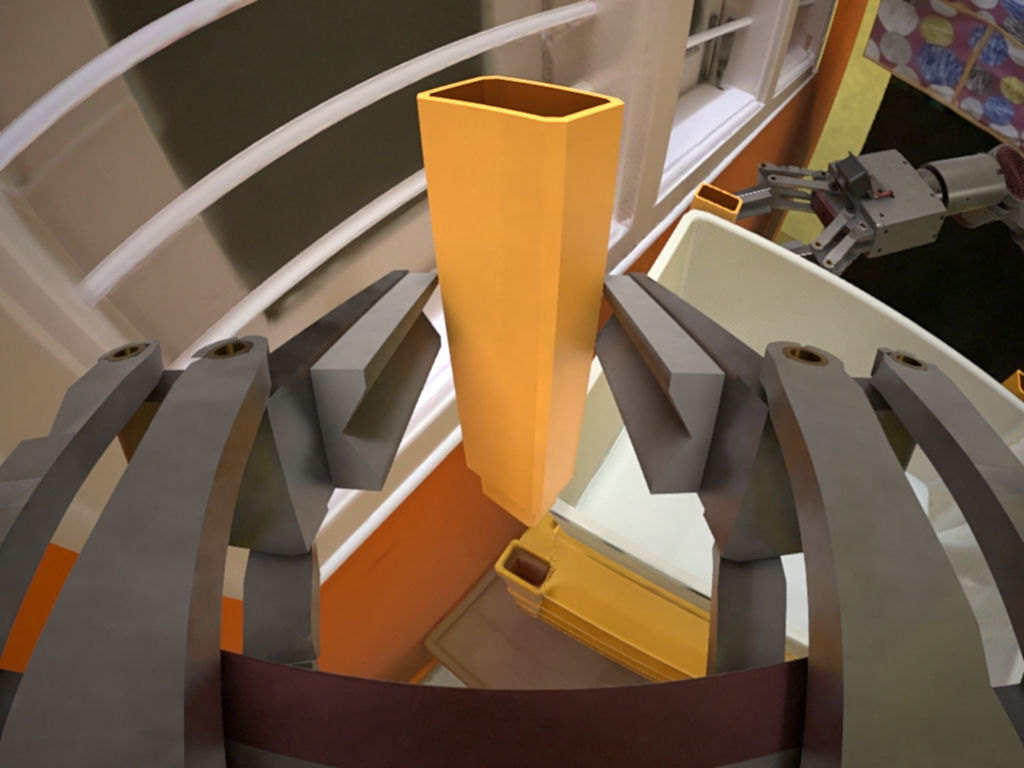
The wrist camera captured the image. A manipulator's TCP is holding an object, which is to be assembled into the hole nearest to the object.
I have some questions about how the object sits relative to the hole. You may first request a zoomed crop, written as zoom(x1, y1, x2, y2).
zoom(350, 310, 720, 680)
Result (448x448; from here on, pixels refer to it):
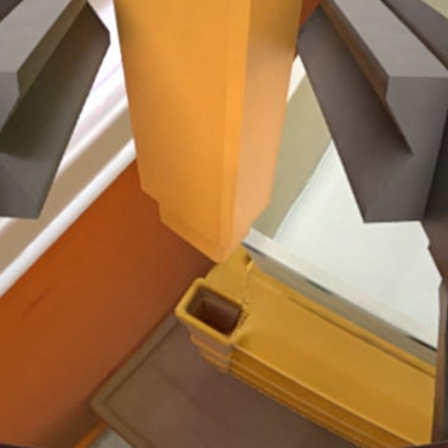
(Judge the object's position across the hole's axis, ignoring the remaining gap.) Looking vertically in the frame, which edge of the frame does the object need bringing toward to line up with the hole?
The bottom edge
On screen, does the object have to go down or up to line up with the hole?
Down
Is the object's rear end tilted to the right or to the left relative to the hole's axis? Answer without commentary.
Right
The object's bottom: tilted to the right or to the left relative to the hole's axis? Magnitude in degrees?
Left, 2 degrees
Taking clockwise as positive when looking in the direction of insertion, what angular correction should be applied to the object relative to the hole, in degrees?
-7°
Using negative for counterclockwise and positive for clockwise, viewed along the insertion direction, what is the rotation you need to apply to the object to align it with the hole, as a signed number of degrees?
-7°
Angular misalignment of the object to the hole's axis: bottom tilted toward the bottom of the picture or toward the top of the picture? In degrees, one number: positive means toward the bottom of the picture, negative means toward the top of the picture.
+12
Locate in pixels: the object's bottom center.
(204, 224)
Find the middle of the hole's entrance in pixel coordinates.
(212, 311)
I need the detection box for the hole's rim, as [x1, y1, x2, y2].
[183, 285, 241, 336]
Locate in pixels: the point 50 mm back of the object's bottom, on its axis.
(204, 126)
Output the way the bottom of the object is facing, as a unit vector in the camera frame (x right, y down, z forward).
[0.01, 0.67, 0.75]
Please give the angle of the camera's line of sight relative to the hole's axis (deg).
8 degrees
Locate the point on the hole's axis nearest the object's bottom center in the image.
(205, 246)
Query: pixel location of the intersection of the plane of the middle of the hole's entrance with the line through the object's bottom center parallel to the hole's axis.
(212, 298)
